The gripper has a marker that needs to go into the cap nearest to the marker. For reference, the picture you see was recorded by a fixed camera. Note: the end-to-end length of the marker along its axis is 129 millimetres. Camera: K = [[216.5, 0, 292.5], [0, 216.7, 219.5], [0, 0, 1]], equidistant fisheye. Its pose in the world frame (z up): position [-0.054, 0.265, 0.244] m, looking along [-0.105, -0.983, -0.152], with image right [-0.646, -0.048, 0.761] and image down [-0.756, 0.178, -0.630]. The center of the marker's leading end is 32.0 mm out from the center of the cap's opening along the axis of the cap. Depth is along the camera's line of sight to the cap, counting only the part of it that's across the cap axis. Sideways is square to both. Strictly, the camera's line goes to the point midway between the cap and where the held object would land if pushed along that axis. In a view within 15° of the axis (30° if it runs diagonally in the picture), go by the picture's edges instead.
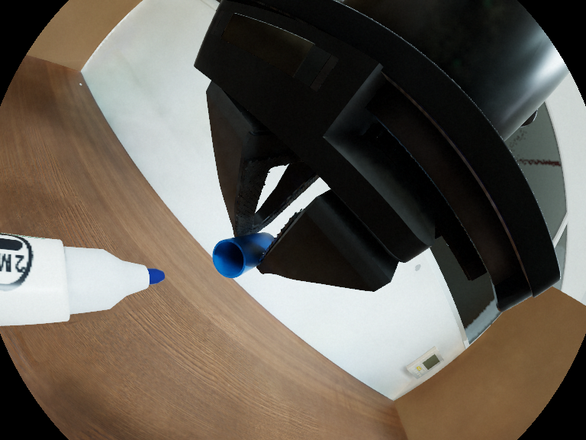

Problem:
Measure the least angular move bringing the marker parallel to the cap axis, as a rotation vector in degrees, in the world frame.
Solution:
[0, 1, 11]
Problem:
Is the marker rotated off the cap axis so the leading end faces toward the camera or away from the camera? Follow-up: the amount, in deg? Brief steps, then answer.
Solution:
Leading end at [164, 275]
20 mm back along its center line: [93, 279]
If it were straight, that would be at [99, 295]
The difference has a component of 1.9 px away from the camera
At about 1.51 px/mm, that's 1.9 / 1.51 = 1.3 mm
Its rear end leans asin(1.3 / 20) = 4° that way, so its leading end points toward the camera
Answer: toward, 4 deg
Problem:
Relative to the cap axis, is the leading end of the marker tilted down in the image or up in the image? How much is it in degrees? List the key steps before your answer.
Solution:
Leading end at [164, 275]
20 mm back along its center line: [93, 279]
If it were straight, that would be at [99, 295]
The difference has a component of 17.1 px up in the image
At about 4.96 px/mm, that's 17.1 / 4.96 = 3.4 mm
Its rear end leans asin(3.4 / 20) = 10° that way, so its leading end points down in the image
Answer: down, 10 deg
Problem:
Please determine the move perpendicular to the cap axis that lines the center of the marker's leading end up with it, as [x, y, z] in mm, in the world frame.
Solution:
[-1.6, 0.4, -0.2]
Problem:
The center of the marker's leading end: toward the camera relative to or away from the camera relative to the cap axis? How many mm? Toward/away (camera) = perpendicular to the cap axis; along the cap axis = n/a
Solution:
away, 0.3 mm
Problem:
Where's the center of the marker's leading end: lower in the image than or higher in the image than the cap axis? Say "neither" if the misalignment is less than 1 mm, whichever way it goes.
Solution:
higher
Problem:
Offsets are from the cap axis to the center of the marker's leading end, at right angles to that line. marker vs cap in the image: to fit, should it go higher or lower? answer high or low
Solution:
low
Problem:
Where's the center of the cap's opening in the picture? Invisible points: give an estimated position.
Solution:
[228, 259]
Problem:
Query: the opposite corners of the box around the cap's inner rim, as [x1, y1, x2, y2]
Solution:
[213, 241, 243, 276]
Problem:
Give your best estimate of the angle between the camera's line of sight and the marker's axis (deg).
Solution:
56 deg
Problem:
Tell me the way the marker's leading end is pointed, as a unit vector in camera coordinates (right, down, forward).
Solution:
[0.36, 0.11, 0.93]
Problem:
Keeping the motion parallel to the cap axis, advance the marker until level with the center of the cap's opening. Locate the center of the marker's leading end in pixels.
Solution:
[226, 255]
